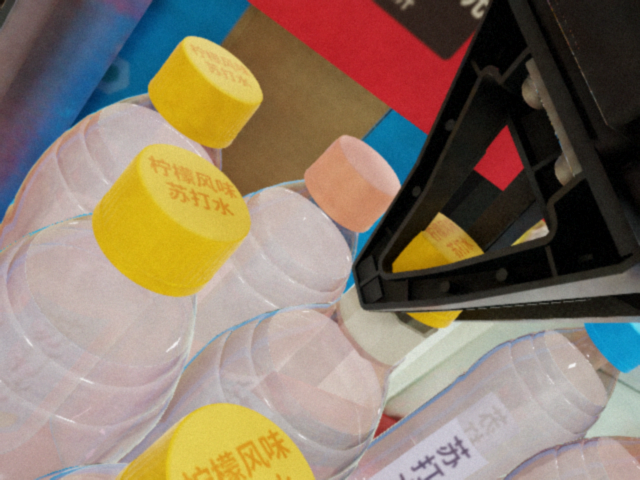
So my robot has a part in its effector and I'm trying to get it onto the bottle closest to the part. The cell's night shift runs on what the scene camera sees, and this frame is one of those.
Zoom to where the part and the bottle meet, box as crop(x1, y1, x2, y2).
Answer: crop(350, 210, 520, 380)
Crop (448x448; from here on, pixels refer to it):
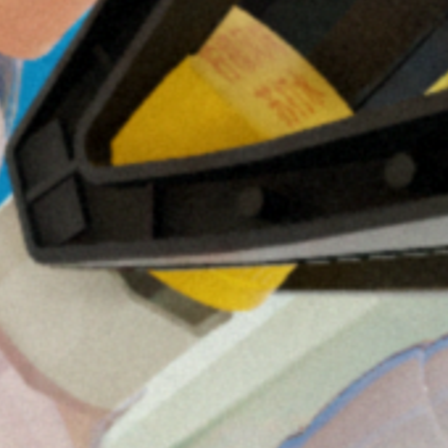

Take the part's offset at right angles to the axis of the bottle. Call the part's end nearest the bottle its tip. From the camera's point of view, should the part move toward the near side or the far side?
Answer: Toward the near side.

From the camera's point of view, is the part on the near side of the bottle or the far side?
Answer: The far side.

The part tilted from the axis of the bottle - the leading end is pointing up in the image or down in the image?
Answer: Down

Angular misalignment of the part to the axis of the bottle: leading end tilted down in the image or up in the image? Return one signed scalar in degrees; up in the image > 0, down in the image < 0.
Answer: -6

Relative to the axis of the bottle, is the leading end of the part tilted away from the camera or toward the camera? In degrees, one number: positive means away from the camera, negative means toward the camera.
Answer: -2

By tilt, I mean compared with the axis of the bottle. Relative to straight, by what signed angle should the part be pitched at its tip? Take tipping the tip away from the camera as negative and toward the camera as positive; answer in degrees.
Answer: -2°
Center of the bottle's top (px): x=146, y=237
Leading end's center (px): x=154, y=201
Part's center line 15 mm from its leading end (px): x=244, y=102
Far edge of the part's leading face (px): x=193, y=168
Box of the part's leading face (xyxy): [37, 97, 267, 312]
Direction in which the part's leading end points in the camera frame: [-0.58, 0.71, 0.40]
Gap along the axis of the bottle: 2 mm
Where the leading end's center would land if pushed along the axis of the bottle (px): x=139, y=213
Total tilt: 6 deg
